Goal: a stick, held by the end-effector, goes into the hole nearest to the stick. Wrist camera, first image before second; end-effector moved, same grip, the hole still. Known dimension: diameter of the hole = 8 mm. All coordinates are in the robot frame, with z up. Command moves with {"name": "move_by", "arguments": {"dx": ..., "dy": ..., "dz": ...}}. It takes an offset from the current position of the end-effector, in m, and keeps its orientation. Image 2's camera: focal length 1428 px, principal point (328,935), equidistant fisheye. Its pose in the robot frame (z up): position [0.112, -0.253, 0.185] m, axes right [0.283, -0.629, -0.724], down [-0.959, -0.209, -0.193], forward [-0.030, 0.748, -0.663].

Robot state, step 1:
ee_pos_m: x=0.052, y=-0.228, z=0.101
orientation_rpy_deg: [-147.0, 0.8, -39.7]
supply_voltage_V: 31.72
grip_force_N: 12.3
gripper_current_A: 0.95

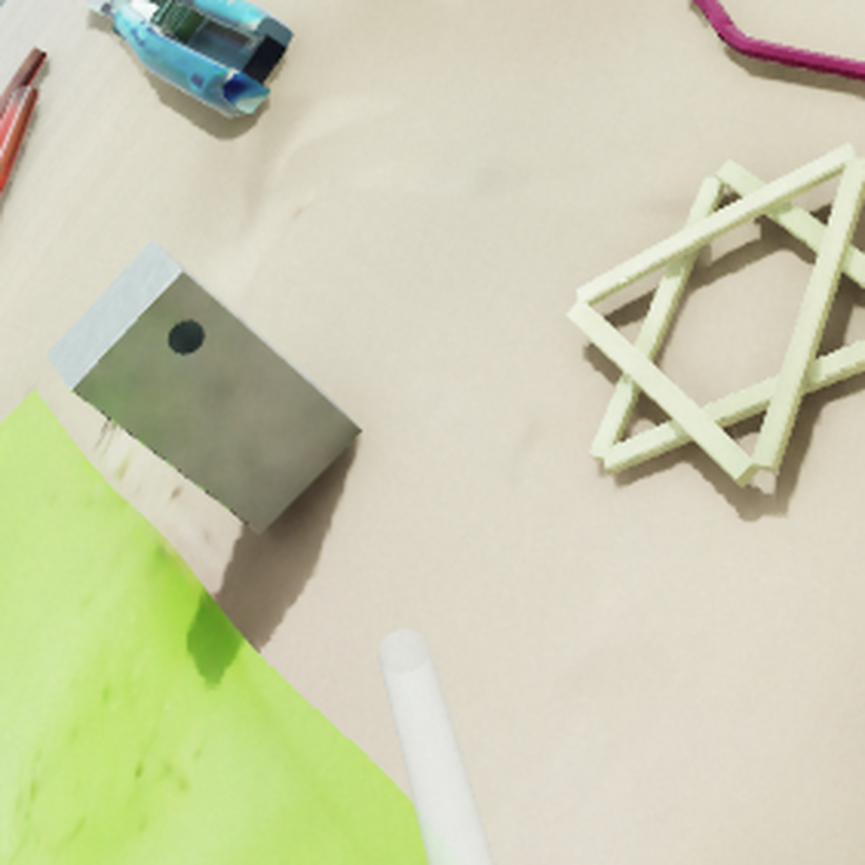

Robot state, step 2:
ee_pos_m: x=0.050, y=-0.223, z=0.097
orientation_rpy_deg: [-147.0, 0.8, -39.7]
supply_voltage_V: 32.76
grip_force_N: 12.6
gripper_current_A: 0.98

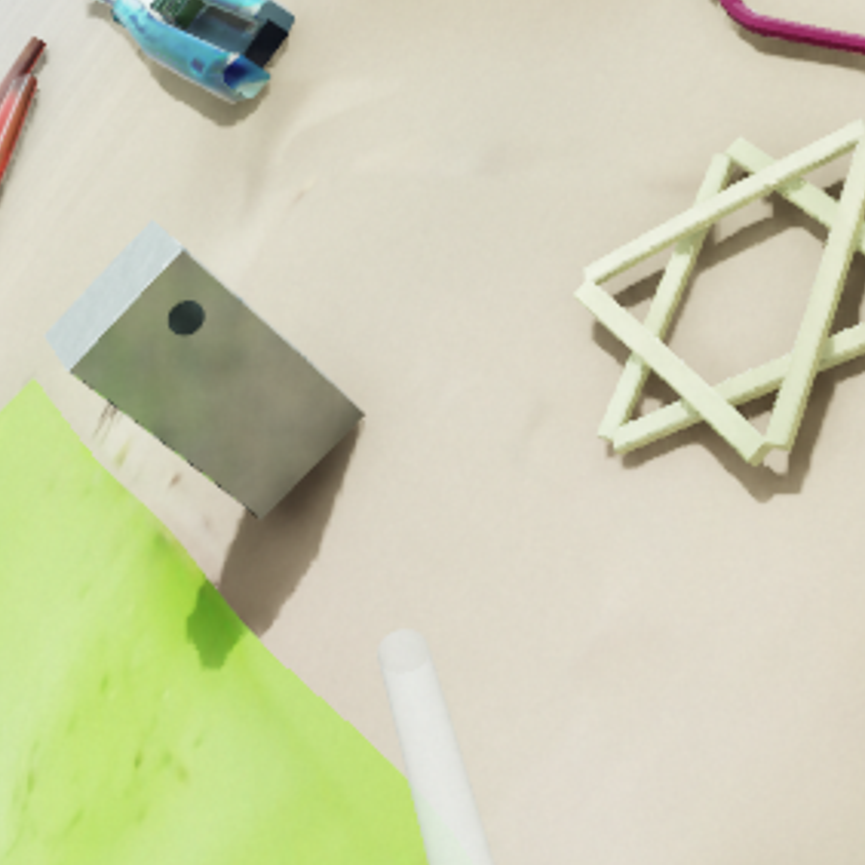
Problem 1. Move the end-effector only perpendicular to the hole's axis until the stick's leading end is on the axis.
{"name": "move_by", "arguments": {"dx": 0.005, "dy": -0.003, "dz": -0.007}}

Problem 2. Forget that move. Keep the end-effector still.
{"name": "move_by", "arguments": {"dx": 0.000, "dy": 0.000, "dz": 0.000}}

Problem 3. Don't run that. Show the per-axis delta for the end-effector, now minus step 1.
x=-0.002, y=0.005, z=-0.004
